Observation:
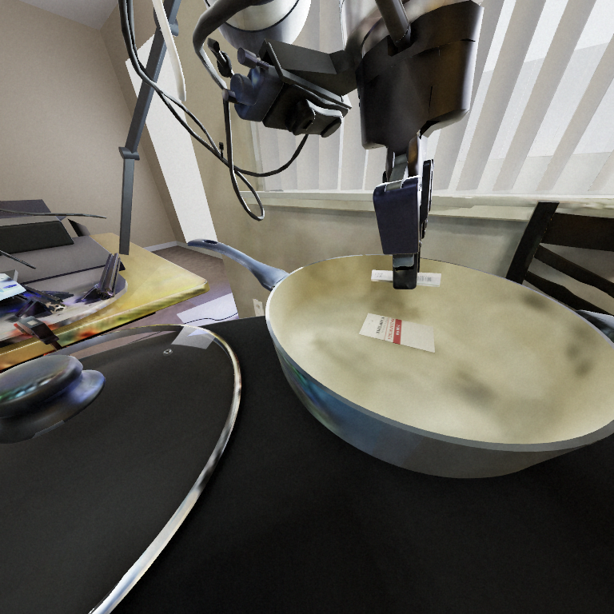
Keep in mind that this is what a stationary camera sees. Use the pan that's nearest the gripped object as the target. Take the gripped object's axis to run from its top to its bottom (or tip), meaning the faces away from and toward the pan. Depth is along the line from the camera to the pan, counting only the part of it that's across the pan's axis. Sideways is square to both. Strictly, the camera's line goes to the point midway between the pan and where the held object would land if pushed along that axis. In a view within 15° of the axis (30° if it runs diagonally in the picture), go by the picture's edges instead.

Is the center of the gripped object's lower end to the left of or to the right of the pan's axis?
left
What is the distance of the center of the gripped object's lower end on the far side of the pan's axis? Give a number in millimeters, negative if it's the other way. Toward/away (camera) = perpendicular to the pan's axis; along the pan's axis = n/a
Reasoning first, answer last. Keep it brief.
Bottom at (402, 278), pan at (403, 296)
Gap along the axis ≈ 7.3 mm
Pushed straight in, it lands at (400, 284)
Its miss has a component of 11.6 px to the far side
Scale that way ≈ 0.41 px/mm
Offset = 11.6 / 0.41 = 28.3 mm
Answer: 28.3
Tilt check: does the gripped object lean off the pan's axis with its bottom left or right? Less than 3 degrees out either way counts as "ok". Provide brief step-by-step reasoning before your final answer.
Bottom at (402, 278)
10 mm back along its center line: (403, 270)
If it were straight, that would be at (404, 270)
The difference has a component of 1.1 px left
At about 1.02 px/mm, that's 1.1 / 1.02 = 1.1 mm
Its top leans asin(1.1 / 10) = 6° that way, so its bottom points right
Answer: right
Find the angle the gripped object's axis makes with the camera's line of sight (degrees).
67 degrees
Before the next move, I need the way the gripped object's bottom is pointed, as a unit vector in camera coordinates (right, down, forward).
[0.13, 0.86, 0.49]
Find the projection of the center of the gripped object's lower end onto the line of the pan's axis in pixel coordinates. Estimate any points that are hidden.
(404, 290)
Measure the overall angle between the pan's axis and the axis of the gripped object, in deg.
6 degrees
